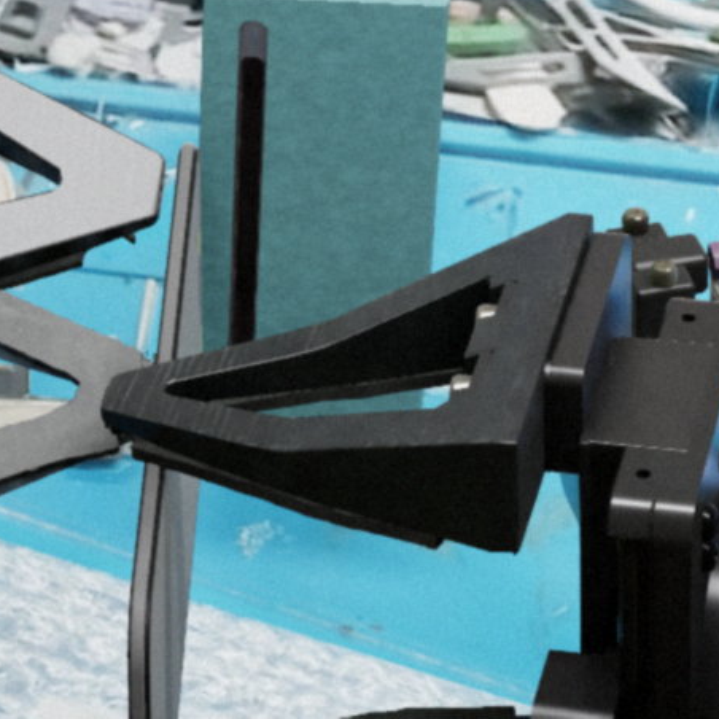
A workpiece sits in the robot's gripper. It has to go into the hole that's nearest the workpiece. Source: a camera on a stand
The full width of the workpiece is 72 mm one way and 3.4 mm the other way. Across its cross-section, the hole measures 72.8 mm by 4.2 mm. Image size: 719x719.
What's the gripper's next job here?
Move the workpiece 9 mm right and 14 mm toward the camera. Then guide it straight in.
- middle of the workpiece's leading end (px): (192, 288)
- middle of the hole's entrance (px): (246, 226)
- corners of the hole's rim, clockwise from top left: (240, 56), (264, 57), (251, 388), (228, 387)
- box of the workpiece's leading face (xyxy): [181, 144, 203, 425]
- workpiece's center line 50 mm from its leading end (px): (176, 448)
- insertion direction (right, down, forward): [-0.01, -0.58, 0.81]
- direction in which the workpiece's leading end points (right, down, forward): [-0.01, -0.57, 0.82]
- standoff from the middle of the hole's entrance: 0 mm
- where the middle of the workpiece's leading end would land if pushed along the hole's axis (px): (193, 286)
